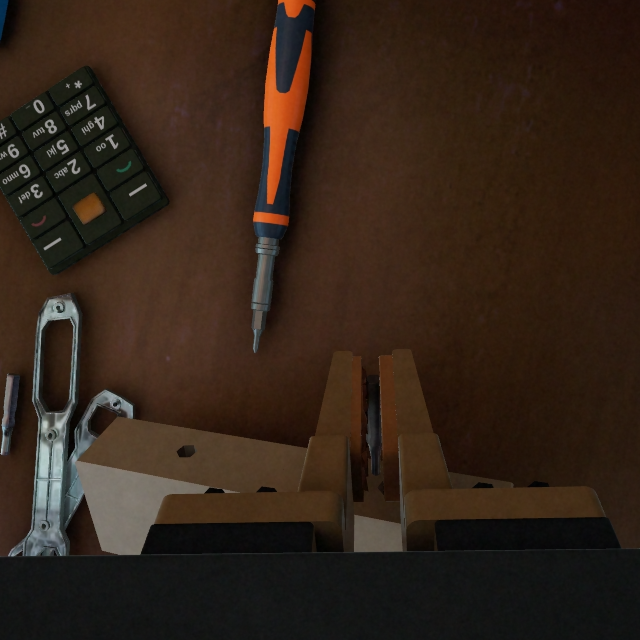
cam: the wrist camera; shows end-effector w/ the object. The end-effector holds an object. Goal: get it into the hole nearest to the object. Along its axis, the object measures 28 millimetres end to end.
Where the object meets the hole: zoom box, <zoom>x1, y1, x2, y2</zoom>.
<zoom>330, 340, 500, 510</zoom>
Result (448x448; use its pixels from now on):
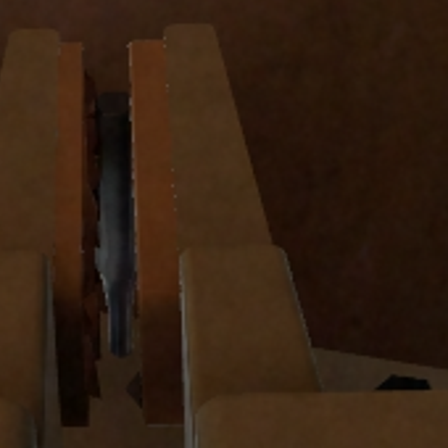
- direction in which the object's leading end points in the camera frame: [0.06, 0.88, 0.48]

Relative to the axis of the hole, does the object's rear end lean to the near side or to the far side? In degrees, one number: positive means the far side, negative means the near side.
1
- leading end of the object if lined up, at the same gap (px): (154, 365)

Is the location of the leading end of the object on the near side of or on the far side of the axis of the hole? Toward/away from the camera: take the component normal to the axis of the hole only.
far side

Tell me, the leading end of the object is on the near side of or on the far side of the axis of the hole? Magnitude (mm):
far side, 2 mm
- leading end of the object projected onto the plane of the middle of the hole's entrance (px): (122, 375)
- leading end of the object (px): (121, 352)

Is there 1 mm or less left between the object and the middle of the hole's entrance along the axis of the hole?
no

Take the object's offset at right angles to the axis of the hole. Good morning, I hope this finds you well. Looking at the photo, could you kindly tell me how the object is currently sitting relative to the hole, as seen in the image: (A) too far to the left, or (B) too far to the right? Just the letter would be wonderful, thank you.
A
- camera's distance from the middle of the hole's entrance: 17.8 cm
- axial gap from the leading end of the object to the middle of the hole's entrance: 3 mm
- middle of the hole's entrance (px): (155, 388)

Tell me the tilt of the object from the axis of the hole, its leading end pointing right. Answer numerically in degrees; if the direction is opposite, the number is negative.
0
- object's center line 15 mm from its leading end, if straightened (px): (116, 224)
